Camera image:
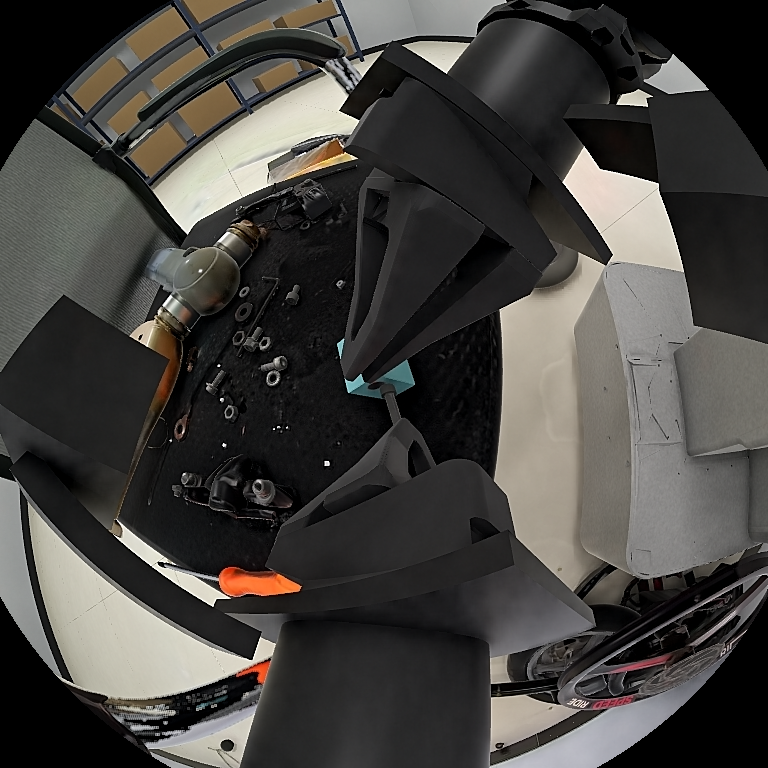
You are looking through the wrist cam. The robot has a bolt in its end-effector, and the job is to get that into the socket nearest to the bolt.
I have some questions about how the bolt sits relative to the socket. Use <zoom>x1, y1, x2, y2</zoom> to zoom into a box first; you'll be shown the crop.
<zoom>340, 330, 440, 430</zoom>
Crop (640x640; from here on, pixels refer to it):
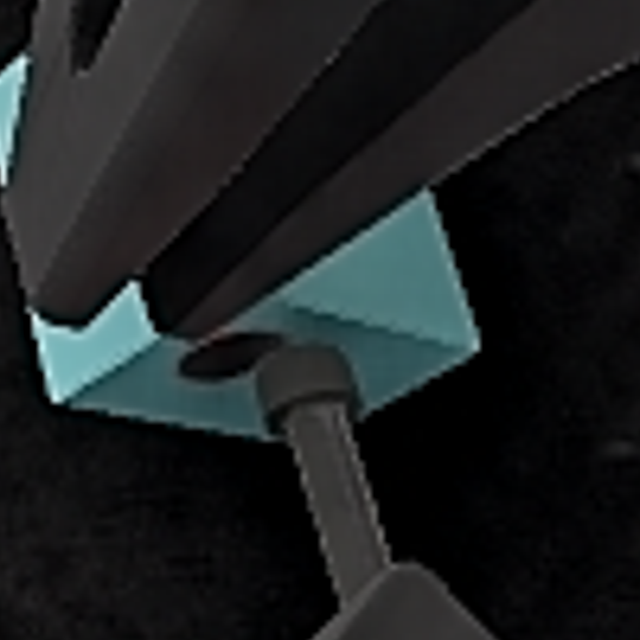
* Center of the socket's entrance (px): (231, 356)
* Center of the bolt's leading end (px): (297, 363)
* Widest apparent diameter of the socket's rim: 110 px
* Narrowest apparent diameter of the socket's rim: 42 px
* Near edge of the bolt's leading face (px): (291, 338)
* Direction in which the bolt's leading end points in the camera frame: [-0.24, -0.82, 0.51]
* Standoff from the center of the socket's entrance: 2.3 mm
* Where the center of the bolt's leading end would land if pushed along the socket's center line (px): (290, 338)

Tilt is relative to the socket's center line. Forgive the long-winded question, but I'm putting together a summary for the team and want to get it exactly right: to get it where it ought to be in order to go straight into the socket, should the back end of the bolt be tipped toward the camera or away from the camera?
Away
